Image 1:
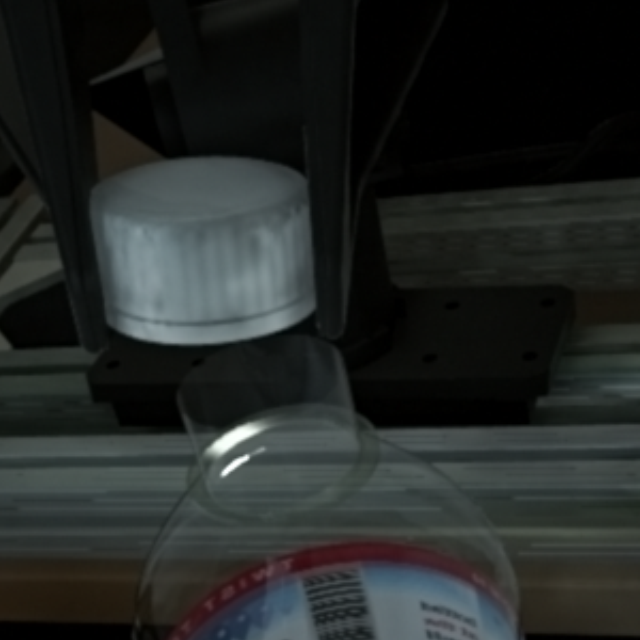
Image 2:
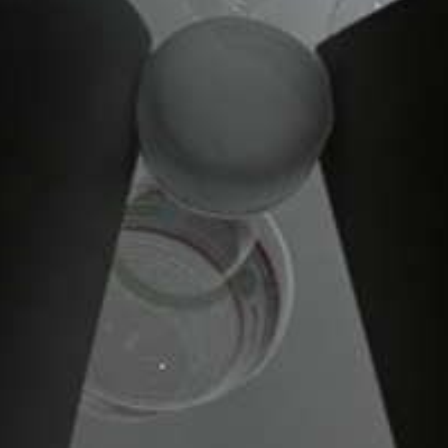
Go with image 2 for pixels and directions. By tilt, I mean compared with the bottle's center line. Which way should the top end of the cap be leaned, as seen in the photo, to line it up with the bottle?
Right

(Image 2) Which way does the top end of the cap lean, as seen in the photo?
Left

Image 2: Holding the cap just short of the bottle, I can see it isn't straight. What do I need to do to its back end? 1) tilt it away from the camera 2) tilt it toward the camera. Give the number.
1

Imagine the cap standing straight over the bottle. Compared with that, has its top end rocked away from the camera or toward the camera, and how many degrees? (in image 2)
Toward the camera, 9 degrees.

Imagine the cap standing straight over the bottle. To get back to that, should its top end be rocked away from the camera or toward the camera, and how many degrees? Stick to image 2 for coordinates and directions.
Away from the camera, 9 degrees.

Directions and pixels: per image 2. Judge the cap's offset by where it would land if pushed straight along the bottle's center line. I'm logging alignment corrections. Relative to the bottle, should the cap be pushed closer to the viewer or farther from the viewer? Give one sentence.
It should be pushed closer to the viewer.

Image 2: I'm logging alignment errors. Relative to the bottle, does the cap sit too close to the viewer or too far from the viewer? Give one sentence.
It sits too far from the viewer.

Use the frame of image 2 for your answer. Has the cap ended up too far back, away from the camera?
Yes
